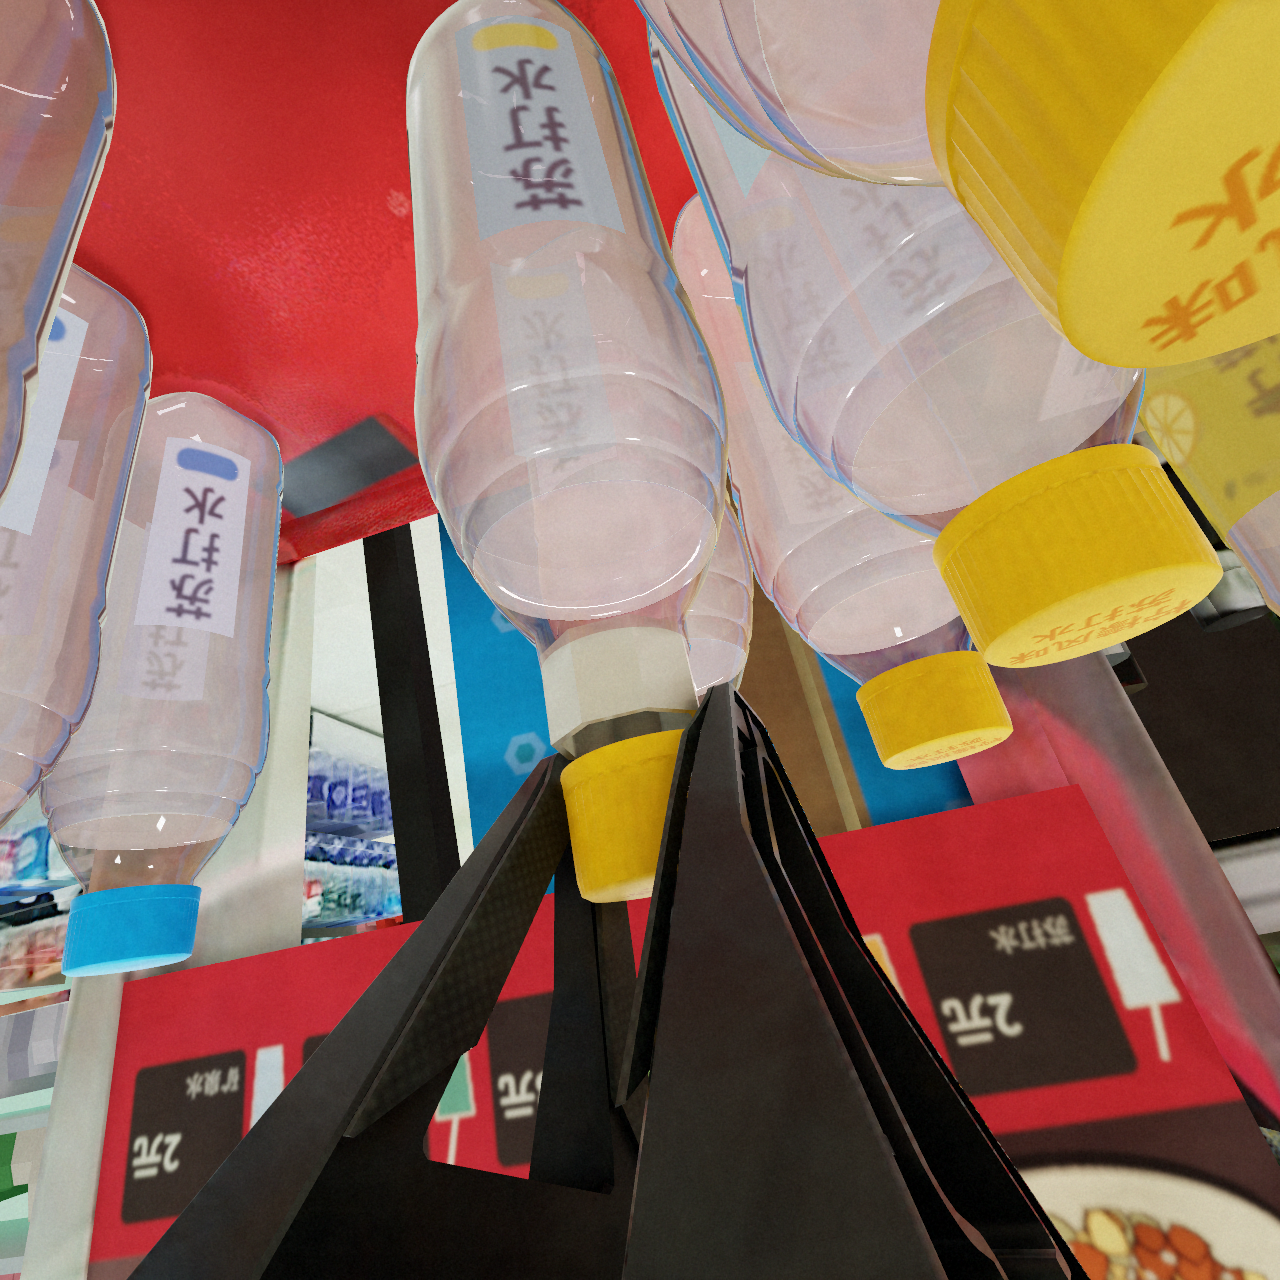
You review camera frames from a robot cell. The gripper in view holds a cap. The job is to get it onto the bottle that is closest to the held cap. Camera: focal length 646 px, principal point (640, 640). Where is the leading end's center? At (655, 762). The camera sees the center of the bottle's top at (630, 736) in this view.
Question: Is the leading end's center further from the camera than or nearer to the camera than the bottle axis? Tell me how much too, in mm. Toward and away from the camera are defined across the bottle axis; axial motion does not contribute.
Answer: Further, 2.5 mm
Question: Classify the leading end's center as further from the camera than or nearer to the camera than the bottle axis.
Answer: Further
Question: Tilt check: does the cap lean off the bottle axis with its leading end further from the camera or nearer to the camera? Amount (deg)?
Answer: Further, 1°
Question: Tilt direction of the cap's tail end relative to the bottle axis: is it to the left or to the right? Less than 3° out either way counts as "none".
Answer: none
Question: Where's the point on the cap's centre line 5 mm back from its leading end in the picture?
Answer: (661, 792)
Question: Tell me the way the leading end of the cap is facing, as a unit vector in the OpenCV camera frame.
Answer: [-0.18, -0.88, 0.44]
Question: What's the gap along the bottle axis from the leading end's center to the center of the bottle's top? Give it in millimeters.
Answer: 4.4 mm
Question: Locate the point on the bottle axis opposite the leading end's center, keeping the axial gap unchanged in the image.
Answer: (635, 762)
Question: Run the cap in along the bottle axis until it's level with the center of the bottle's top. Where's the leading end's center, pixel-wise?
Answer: (650, 737)
